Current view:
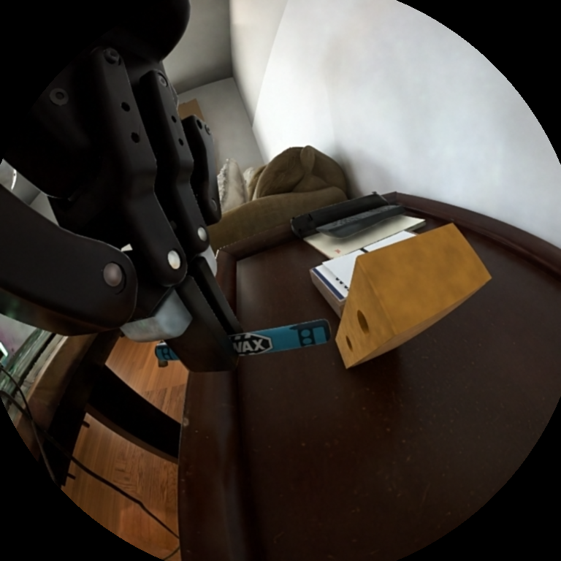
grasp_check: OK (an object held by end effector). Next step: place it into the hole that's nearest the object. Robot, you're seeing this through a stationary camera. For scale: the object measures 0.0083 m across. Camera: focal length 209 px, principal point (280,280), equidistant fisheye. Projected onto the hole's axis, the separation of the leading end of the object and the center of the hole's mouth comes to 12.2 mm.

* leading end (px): (330,329)
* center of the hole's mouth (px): (362,322)
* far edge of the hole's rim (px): (359,324)
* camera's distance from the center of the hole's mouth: 7.8 cm
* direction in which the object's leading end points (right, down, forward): [0.96, -0.22, -0.17]
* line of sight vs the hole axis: 74°
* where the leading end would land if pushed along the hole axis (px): (362,316)

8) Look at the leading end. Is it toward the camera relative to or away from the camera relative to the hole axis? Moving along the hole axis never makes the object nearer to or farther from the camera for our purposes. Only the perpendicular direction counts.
toward

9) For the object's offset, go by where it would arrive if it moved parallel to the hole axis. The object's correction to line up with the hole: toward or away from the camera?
Away

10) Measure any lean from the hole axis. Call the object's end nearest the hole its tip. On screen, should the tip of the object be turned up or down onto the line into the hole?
up

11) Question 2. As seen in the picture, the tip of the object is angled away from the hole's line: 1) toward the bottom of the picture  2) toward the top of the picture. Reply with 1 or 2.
1

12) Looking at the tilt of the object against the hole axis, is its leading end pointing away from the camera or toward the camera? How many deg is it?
toward, 6°
